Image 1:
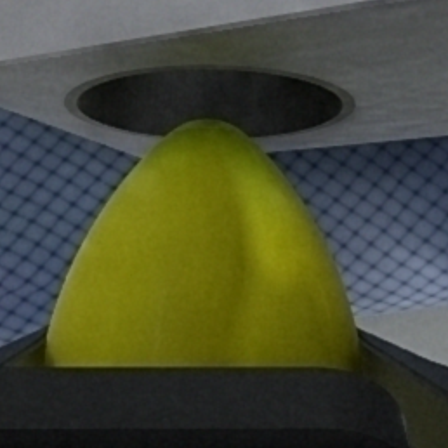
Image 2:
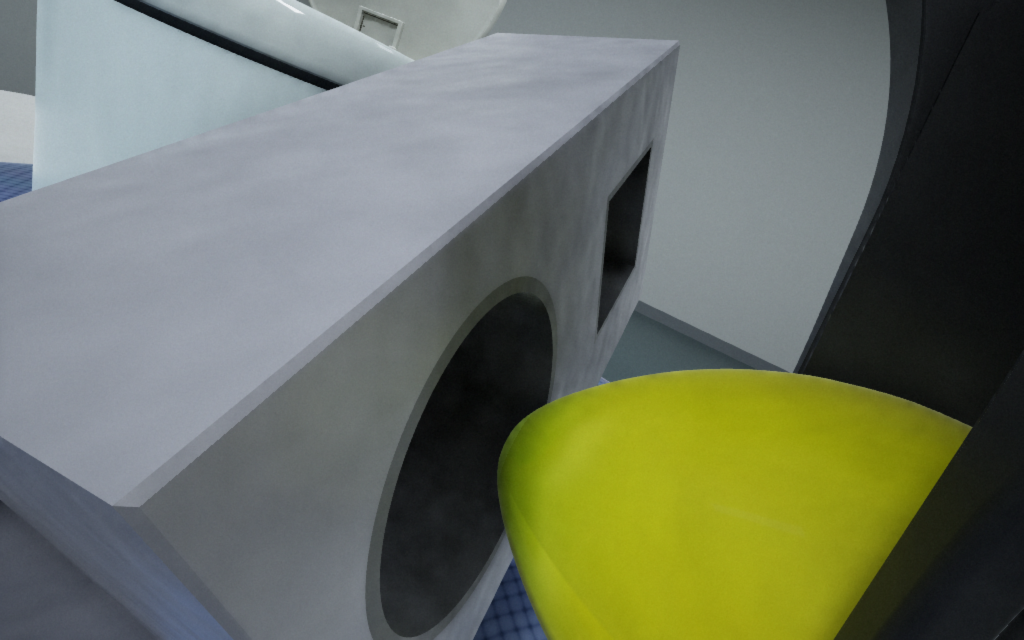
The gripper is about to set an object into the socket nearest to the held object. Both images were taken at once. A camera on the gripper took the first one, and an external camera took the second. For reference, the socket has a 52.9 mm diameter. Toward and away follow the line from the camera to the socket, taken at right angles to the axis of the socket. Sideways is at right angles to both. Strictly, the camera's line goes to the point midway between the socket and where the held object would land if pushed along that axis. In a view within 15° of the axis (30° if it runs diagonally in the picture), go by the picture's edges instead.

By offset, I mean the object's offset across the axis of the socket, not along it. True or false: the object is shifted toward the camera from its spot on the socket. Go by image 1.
True
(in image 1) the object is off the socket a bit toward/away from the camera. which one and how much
toward, 3.6 mm
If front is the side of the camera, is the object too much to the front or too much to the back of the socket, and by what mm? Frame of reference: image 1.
Too much to the front, 3.6 mm.
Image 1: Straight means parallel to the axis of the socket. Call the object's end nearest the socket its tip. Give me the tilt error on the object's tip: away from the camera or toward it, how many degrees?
Toward the camera, 9°
